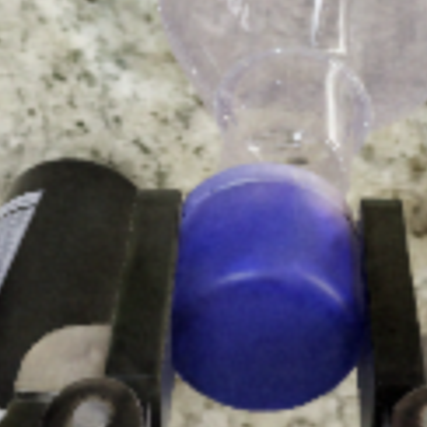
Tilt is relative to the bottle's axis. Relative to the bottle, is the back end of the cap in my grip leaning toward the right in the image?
Yes
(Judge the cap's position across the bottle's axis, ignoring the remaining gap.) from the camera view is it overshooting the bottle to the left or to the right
to the left
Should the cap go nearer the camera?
No
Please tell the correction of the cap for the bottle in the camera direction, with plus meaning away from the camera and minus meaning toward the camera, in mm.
+6.5 mm
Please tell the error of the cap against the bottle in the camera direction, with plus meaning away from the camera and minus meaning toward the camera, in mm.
-6.5 mm
